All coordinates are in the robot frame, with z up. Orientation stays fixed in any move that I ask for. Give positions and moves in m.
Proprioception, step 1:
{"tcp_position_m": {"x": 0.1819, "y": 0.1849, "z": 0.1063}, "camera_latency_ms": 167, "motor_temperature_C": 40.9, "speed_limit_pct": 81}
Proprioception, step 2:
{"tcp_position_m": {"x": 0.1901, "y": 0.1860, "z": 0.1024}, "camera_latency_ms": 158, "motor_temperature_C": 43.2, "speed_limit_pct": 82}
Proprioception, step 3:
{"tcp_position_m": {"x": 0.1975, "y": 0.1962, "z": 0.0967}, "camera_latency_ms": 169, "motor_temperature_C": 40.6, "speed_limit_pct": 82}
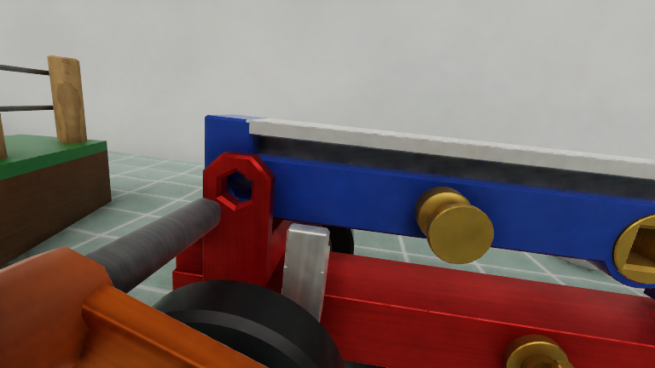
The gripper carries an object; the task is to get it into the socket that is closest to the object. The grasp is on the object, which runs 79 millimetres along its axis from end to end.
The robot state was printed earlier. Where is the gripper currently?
{"x": 0.1975, "y": 0.1962, "z": 0.0967}
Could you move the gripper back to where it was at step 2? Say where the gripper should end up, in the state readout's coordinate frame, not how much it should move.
{"x": 0.1901, "y": 0.1860, "z": 0.1024}
